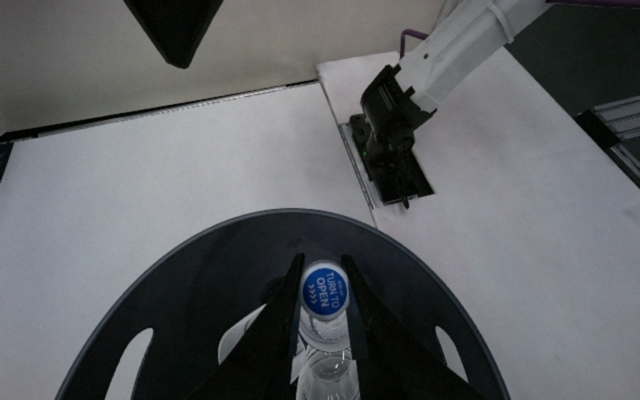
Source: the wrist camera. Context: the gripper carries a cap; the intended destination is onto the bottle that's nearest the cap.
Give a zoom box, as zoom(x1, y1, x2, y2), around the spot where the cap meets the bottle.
zoom(250, 220, 430, 400)
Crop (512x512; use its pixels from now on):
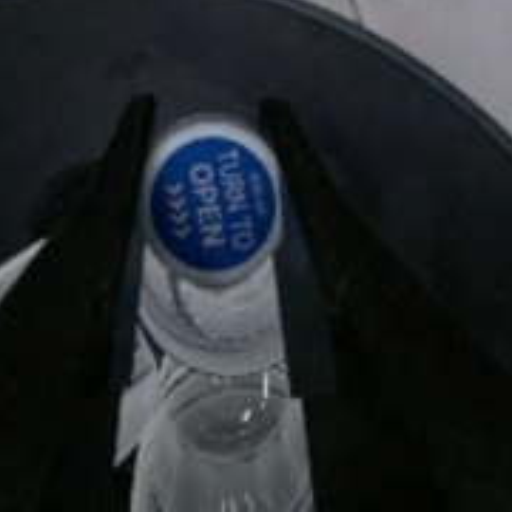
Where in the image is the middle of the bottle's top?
(237,280)
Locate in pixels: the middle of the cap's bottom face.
(210,185)
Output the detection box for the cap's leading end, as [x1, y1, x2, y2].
[140, 113, 280, 262]
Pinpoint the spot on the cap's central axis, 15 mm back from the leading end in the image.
(212,201)
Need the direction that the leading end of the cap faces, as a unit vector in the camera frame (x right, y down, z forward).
[-0.02, 0.21, 0.98]
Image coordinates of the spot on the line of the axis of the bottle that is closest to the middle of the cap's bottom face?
(239,285)
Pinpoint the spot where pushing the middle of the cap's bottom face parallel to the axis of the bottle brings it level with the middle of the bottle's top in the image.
(209,185)
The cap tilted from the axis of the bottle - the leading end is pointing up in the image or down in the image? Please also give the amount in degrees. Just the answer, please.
up, 10 degrees
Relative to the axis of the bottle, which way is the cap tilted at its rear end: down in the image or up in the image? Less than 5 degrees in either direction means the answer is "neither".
down
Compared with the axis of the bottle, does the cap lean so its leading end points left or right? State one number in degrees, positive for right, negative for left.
-1
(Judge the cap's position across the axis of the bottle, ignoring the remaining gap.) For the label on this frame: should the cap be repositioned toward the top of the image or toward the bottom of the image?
Bottom
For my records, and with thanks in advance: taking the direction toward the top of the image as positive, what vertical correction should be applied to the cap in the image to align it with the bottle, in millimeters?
-19.2 mm
